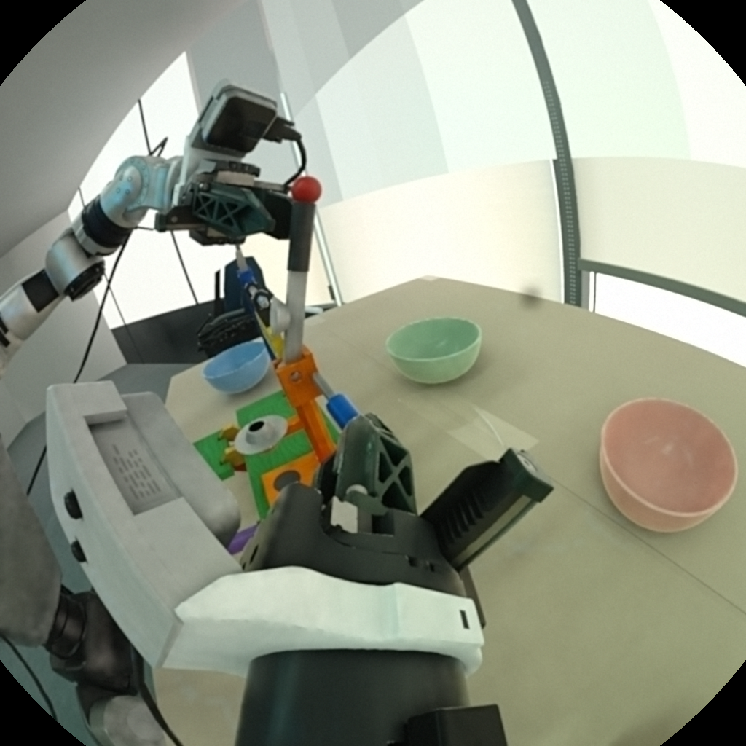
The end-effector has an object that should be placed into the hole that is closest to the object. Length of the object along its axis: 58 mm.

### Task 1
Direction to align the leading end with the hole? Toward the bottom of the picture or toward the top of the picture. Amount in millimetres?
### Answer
down, 0.8 mm

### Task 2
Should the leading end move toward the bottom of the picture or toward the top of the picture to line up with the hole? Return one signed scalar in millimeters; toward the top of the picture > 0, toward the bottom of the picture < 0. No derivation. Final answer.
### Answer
-0.8

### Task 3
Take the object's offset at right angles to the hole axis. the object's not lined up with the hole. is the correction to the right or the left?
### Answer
to the left

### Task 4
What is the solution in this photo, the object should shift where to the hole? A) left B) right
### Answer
A
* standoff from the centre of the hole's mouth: 2.7 mm
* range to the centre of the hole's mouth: 18.8 cm
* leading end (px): [314, 374]

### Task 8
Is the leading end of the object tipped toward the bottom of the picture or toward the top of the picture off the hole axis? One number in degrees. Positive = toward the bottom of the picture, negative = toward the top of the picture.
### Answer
-19
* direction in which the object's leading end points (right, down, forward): [-0.56, -0.60, 0.56]
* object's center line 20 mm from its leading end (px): [331, 397]
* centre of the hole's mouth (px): [295, 377]
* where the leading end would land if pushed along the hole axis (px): [313, 372]
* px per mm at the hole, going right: 1.7

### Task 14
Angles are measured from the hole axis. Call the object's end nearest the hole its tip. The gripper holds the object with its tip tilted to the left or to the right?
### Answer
The tip is tilted to the left.

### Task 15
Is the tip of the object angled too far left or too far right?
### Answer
Too far left
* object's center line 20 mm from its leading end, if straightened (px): [325, 388]
